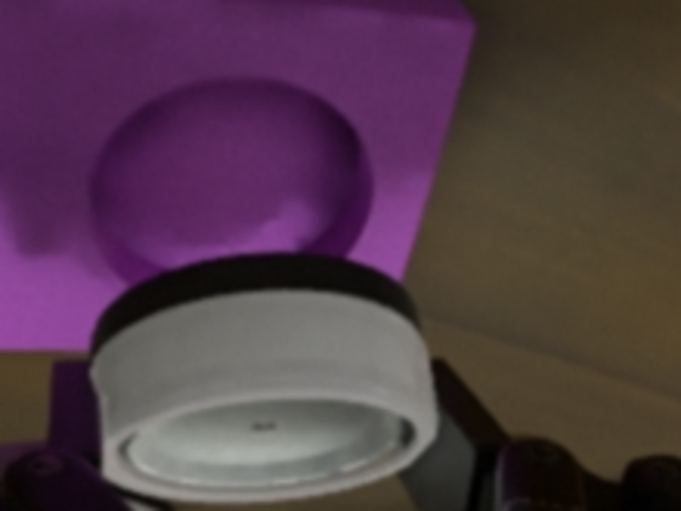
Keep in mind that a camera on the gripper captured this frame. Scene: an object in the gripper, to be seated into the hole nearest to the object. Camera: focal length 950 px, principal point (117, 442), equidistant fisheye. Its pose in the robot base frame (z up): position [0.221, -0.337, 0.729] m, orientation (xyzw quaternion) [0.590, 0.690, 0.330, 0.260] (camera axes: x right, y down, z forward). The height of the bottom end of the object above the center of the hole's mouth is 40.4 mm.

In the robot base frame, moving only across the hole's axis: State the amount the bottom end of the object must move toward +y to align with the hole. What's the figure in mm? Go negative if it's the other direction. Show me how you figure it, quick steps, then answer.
Move to the right ≈ 0.4 mm, along [-0.40, 0.92, 0.00]
Move away from the viewer ≈ 1.0 mm, along [0.92, 0.40, 0.00]
y: 0.4 × 0.92 + 1.0 × 0.4 = 0.8 mm
Final answer: 0.8
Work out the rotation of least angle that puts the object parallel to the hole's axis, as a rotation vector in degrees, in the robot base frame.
[4, -21, 0]
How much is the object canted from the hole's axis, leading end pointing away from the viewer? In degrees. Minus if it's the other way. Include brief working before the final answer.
If it were straight, the object would be seen about 44° from end-on
It's seen about 65° from end-on
Its back end leans 65 - 44 = 21° away from the viewer, so its leading end points toward the viewer
Final answer: -21
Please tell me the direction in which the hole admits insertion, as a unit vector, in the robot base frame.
[0.00, 0.00, -1.00]
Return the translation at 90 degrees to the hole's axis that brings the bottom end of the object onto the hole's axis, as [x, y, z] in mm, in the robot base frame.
[0.7, 0.8, 0.0]
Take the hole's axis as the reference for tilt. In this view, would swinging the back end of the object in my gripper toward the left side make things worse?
Yes
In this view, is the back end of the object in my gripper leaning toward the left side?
Yes
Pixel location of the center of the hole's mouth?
(231, 204)
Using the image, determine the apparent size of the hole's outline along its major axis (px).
290 px
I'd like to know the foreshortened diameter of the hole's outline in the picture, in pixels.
234 px
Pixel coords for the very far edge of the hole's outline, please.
(252, 309)
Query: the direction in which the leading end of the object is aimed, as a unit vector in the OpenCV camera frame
[-0.03, -0.94, 0.33]
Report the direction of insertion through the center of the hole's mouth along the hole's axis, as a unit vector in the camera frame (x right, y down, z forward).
[-0.03, -0.76, 0.65]
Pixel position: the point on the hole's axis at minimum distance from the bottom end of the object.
(257, 336)
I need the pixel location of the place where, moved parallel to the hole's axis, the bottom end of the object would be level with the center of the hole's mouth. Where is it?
(228, 201)
